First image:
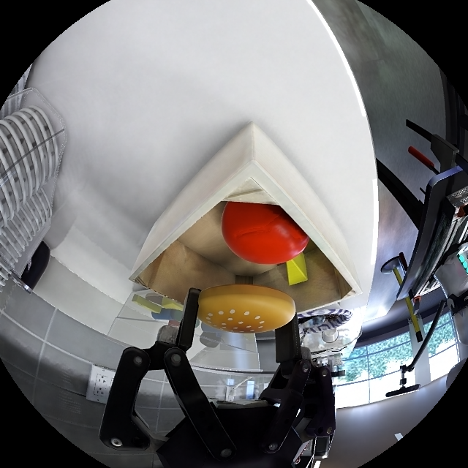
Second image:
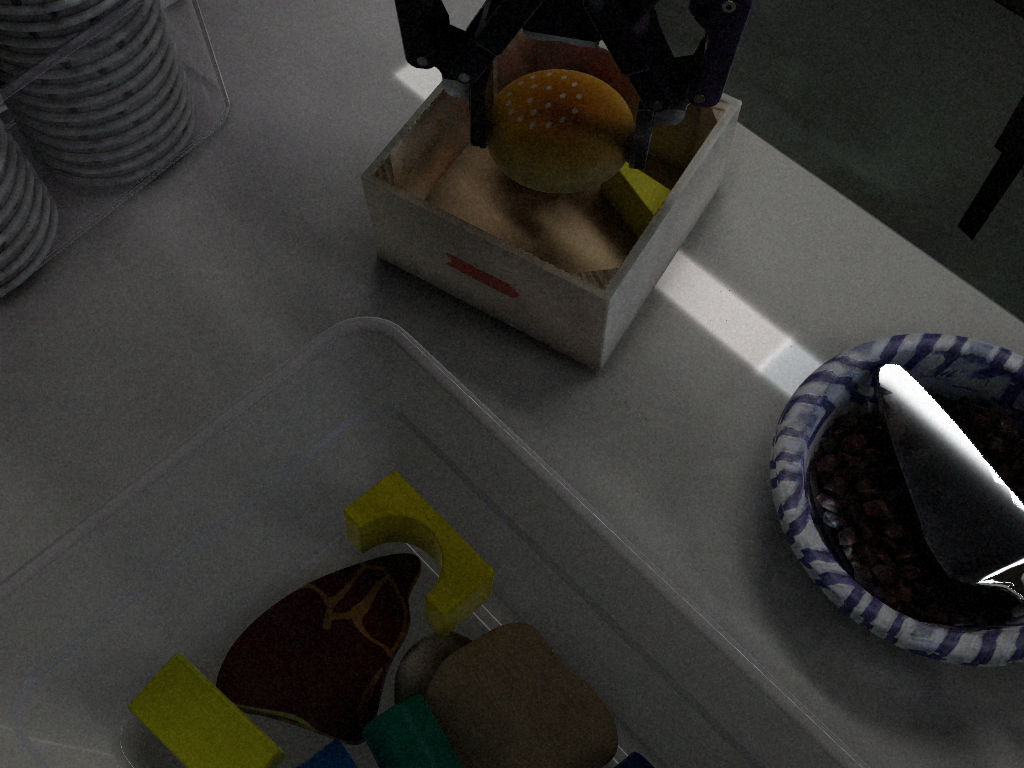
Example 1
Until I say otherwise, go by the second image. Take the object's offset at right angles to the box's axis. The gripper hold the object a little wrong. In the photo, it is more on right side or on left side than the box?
Right side
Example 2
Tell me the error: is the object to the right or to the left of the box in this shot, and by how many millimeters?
To the right, 2 millimeters
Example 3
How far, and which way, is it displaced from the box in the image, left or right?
2 mm right
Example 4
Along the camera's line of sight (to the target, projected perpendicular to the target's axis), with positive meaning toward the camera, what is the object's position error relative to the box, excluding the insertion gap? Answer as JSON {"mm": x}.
{"mm": 5}
